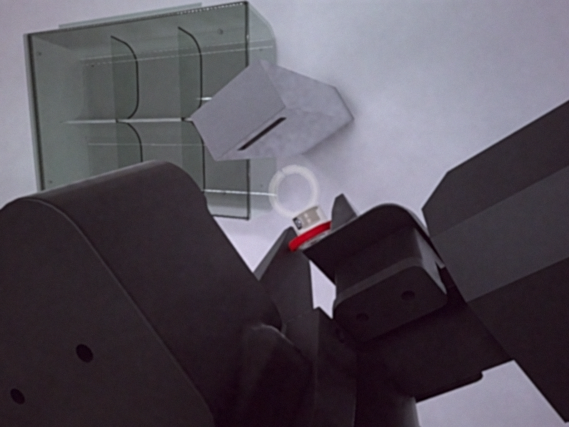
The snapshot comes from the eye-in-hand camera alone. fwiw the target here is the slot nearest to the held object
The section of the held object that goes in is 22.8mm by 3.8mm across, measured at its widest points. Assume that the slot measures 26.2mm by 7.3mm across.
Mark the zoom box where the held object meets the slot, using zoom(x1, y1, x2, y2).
zoom(160, 90, 340, 270)
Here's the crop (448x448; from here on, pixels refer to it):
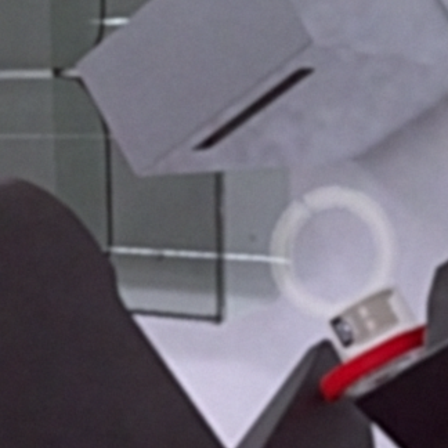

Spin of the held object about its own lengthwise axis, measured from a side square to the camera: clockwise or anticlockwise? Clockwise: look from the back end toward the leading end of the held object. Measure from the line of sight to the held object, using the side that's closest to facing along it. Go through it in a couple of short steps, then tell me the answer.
Across its leading end, its midline runs from [276, 215] to [328, 180]
Square to the camera, that would run from [273, 214] to [330, 182]
So it's rolled about 18° anticlockwise
Answer: Anticlockwise

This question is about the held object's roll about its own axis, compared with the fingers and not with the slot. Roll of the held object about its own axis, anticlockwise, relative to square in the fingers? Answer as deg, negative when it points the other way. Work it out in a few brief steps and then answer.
Across its leading end, its midline runs from [276, 215] to [328, 180]
Square in the fingers, that would run from [278, 215] to [327, 180]
So it's rolled about 5° clockwise
Answer: -5

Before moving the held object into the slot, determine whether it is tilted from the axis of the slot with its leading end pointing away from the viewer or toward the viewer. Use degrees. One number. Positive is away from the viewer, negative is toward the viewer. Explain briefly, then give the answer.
If it were straight, the held object would be seen about 80° from end-on
It's seen about 73° from end-on
Its back end leans 80 - 73 = 7° toward the viewer, so its leading end points away from the viewer
Answer: 7

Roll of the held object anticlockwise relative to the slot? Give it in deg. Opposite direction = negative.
-6

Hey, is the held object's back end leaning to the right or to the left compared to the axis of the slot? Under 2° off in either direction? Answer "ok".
ok

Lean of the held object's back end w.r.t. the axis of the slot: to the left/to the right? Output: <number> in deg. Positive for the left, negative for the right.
1

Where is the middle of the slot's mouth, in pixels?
[252, 110]

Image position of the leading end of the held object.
[302, 198]

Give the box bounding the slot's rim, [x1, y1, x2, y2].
[188, 66, 317, 151]

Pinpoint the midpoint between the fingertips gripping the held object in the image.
[396, 326]

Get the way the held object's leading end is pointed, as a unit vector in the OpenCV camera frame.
[-0.47, -0.86, 0.20]

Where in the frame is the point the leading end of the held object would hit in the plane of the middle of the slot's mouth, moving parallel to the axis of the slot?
[252, 110]

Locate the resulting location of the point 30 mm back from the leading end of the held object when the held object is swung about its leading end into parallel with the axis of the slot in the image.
[387, 347]

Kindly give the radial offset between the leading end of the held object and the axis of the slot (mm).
0.0 mm
